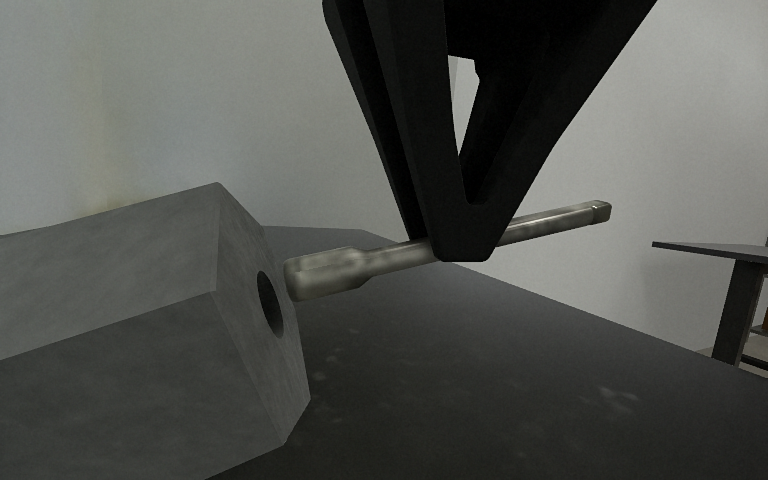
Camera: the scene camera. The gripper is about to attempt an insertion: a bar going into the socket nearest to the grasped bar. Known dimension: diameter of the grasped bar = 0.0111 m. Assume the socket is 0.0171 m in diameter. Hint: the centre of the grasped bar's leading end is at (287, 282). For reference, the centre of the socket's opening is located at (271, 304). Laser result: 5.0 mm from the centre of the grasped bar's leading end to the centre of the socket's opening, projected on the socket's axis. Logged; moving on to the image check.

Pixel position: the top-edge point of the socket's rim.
(260, 270)
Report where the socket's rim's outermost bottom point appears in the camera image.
(282, 338)
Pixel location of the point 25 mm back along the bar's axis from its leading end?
(383, 260)
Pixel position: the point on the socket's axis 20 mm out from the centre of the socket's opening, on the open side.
(349, 276)
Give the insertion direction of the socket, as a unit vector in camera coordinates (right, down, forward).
[-0.93, 0.31, -0.18]
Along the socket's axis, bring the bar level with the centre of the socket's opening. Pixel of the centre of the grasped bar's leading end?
(266, 288)
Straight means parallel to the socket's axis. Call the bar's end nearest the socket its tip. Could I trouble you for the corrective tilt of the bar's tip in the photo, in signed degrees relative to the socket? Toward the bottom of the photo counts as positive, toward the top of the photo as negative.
+6°
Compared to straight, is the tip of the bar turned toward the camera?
Yes
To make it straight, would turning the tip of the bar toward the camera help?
No
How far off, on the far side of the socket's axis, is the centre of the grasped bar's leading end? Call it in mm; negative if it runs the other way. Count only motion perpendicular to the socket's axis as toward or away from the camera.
0.5
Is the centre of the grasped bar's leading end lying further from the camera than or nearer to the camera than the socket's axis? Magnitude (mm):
Further, 0.5 mm
